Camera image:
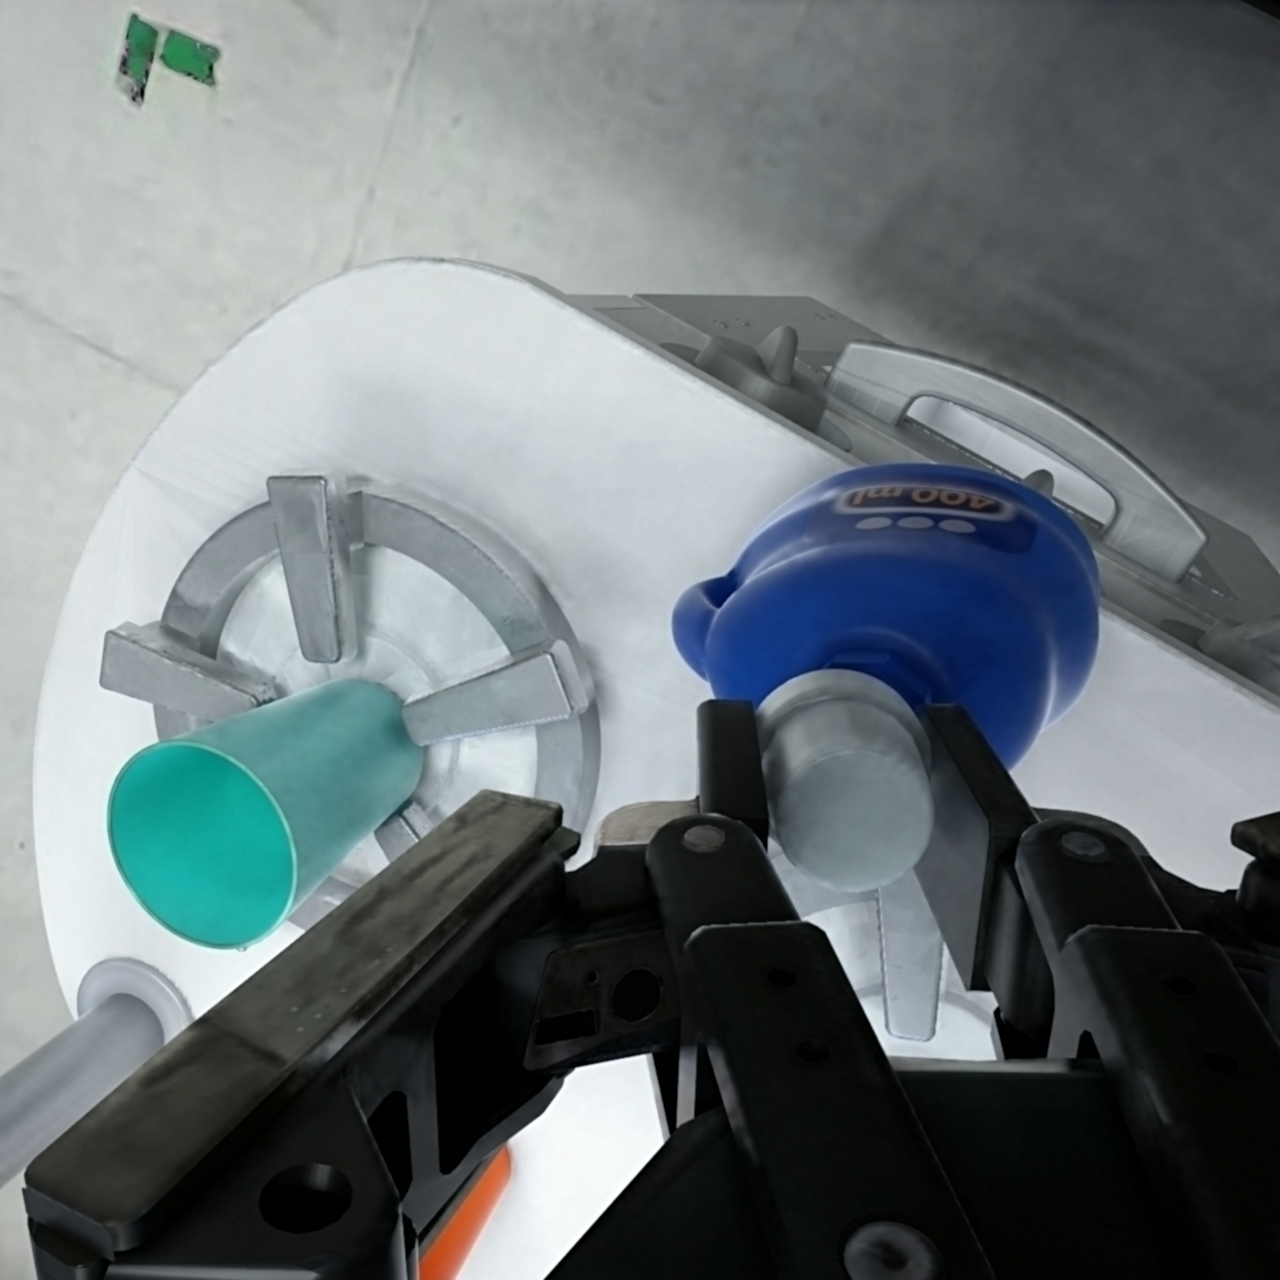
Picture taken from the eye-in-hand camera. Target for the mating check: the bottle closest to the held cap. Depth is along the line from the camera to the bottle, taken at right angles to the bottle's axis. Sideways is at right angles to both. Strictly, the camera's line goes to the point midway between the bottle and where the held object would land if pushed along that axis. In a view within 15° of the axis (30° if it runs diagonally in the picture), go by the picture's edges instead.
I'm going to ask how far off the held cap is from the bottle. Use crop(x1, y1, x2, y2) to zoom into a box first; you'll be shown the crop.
crop(670, 600, 960, 890)
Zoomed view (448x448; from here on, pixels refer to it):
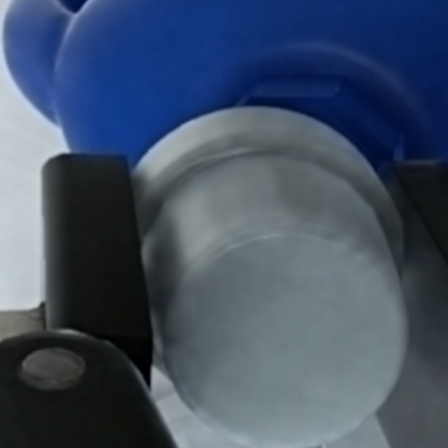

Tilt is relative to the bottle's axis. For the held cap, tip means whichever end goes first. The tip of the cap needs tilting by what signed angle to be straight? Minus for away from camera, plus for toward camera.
+7.6°

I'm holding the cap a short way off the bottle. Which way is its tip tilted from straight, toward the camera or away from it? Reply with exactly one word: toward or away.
away

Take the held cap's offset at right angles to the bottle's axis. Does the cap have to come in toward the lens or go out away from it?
in

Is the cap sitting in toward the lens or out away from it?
out

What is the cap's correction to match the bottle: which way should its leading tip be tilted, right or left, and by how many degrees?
Right, 14.3 degrees

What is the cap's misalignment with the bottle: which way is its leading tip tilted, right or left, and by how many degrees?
Left, 14.3 degrees
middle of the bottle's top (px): (296, 190)
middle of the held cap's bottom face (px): (250, 240)
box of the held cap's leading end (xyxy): [111, 105, 390, 370]
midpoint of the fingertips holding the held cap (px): (242, 257)
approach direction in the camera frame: [0.31, -0.25, 0.92]
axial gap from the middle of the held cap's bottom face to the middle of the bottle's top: 12.9 mm
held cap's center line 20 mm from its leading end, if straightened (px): (207, 324)
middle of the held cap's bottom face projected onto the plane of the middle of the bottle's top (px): (273, 195)
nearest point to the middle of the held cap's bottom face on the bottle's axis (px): (274, 236)
